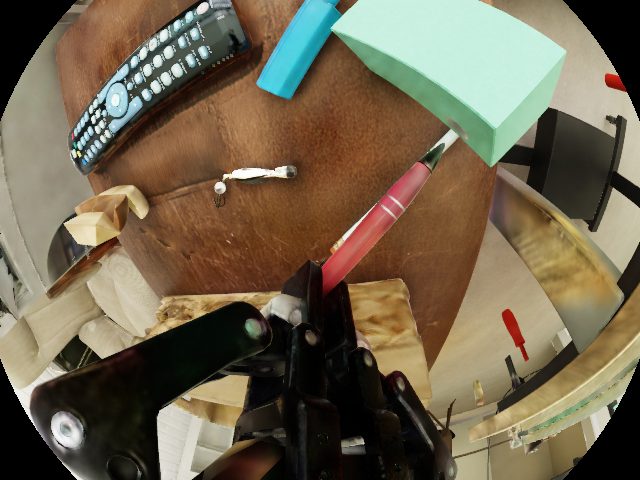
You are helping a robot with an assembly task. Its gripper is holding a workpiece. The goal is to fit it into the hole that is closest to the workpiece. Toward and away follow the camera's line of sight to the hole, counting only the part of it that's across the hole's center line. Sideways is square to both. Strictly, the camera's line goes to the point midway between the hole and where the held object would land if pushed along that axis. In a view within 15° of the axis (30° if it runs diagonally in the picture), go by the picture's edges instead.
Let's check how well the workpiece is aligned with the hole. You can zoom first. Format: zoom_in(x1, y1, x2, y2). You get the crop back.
zoom_in(390, 100, 490, 200)
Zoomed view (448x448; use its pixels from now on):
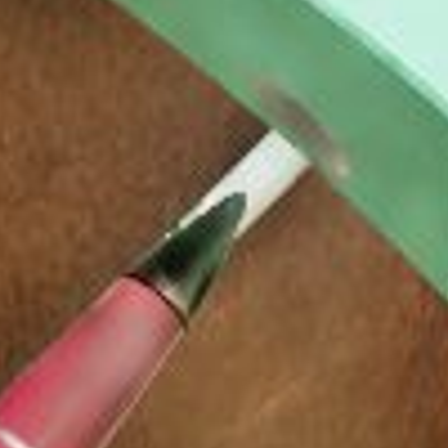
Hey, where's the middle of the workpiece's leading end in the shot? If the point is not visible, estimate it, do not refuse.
(246, 190)
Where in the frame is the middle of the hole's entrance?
(303, 127)
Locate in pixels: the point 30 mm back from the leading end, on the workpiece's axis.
(69, 403)
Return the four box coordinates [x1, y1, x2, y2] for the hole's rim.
[258, 80, 348, 174]
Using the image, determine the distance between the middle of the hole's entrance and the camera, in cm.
11.0 cm
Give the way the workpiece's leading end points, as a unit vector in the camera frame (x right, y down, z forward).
[0.64, -0.74, -0.20]
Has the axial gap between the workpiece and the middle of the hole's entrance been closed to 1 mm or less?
No
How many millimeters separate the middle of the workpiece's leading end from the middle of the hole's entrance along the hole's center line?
8.1 mm
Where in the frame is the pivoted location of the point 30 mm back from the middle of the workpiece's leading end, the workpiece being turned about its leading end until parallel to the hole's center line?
(45, 385)
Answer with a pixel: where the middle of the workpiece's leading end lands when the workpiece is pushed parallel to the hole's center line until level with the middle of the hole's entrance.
(299, 138)
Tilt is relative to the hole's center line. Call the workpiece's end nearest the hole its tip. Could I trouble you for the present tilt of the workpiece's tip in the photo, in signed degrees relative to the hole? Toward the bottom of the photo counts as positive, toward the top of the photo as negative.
-5°
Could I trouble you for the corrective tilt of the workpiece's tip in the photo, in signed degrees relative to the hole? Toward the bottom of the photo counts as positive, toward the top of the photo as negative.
+5°
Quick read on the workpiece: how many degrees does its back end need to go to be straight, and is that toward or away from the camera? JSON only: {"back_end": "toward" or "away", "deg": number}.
{"back_end": "away", "deg": 18}
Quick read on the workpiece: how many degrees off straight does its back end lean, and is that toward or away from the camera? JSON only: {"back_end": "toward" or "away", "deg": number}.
{"back_end": "toward", "deg": 18}
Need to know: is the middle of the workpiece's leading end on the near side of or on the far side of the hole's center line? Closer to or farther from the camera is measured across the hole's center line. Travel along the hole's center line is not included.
Far side
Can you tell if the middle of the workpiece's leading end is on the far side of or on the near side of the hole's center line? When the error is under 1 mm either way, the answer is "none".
Far side
